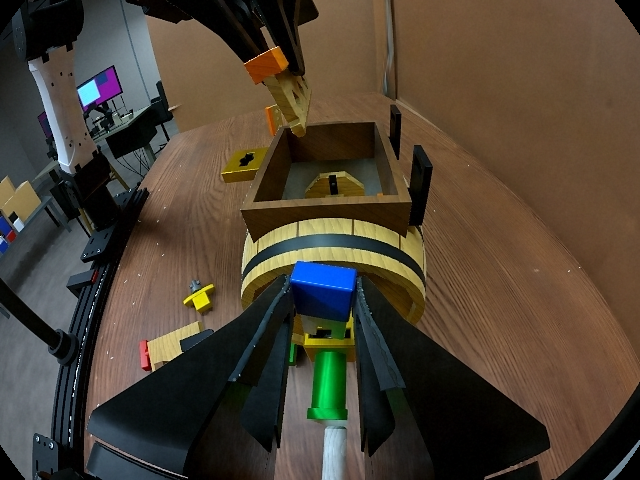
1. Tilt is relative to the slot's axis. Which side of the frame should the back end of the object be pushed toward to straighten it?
Left

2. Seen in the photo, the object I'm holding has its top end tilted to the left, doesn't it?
No

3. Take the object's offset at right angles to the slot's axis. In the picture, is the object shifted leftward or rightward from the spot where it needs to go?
It's shifted leftward.

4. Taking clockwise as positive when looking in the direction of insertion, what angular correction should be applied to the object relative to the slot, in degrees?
-9°

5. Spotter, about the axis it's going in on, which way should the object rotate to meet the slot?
Counterclockwise

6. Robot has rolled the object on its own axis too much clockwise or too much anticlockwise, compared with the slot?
clockwise

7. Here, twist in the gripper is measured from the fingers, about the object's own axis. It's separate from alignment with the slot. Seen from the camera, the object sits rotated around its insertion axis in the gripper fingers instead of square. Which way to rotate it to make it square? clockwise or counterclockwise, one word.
counterclockwise

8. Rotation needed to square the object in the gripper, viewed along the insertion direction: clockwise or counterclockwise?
Counterclockwise

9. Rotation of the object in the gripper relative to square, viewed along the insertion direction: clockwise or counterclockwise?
Clockwise

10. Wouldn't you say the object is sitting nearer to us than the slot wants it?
Yes

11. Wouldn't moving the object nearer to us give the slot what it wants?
No
